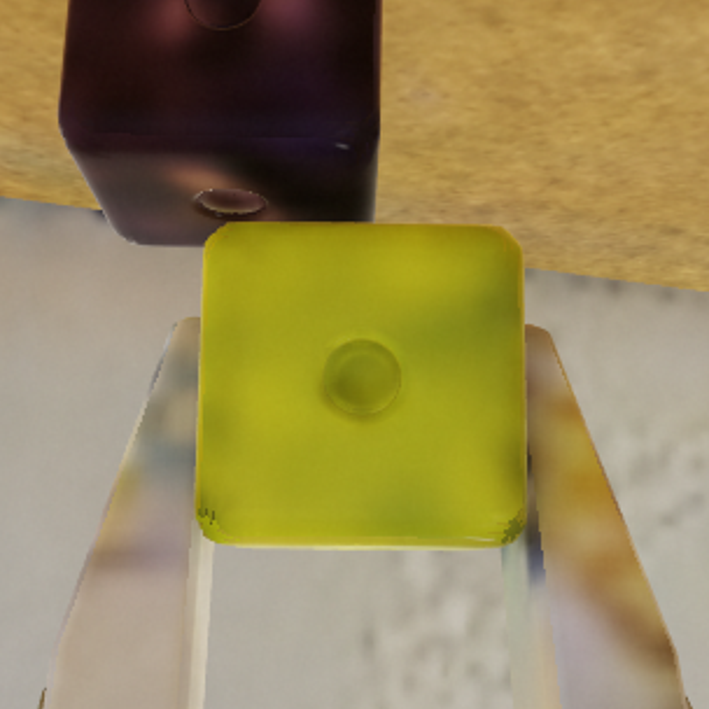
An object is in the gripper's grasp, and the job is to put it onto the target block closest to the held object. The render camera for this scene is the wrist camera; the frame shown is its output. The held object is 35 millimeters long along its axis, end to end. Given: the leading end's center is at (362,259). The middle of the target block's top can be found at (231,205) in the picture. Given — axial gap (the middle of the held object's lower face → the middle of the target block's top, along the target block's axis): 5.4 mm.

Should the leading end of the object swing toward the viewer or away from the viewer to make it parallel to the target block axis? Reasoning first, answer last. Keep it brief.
If it were straight, the object would be seen about 70° from end-on
It's seen about 74° from end-on
Its tail end leans 74 - 70 = 4° away from the viewer, so its leading end points toward the viewer
=> Away
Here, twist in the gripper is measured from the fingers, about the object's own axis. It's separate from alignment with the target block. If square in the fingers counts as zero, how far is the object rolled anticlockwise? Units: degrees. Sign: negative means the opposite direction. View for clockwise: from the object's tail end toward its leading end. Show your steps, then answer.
Across its leading end, its midline runs from (223,258) to (501,261)
Square in the fingers, that would run from (222,256) to (500,263)
So it's rolled about 3° anticlockwise
=> 3
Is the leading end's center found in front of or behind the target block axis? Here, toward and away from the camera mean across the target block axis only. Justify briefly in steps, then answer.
Leading end at (362,259), target block at (231,205)
Gap along the axis ≈ 5.4 mm
Pushed straight on, it lands at (363,218)
Its miss has a component of 7.5 px away from the viewer
Scale that way ≈ 3.08 px/mm
Offset = 7.5 / 3.08 = 2.4 mm
=> Behind
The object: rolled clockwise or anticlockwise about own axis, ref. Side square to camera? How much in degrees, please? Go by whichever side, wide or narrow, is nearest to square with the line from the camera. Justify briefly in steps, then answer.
Across its leading end, its midline runs from (223,258) to (501,261)
Square to the camera, that would run from (223,258) to (501,261)
So it's rolled about 0°
=> 0°
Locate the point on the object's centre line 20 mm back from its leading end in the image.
(360,419)
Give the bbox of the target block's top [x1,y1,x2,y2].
[56, 140, 373, 256]
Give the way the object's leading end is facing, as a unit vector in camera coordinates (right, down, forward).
[0.01, -0.99, 0.17]
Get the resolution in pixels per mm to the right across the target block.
8.2
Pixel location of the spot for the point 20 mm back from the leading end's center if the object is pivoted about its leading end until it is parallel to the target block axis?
(358,417)
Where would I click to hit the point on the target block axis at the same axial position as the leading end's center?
(229,247)
